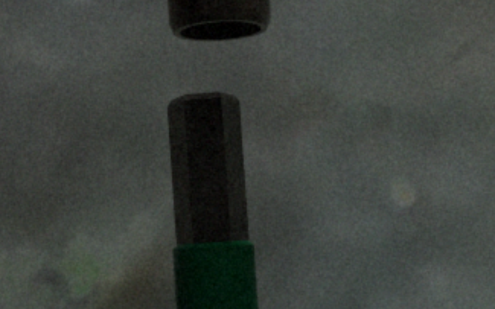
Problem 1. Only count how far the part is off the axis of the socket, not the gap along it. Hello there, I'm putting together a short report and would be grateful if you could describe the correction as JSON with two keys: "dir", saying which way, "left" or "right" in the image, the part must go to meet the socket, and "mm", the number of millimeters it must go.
{"dir": "right", "mm": 2.6}
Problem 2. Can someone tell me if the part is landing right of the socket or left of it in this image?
It's landing left of it.
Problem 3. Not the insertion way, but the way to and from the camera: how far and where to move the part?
5.3 mm closer to the camera
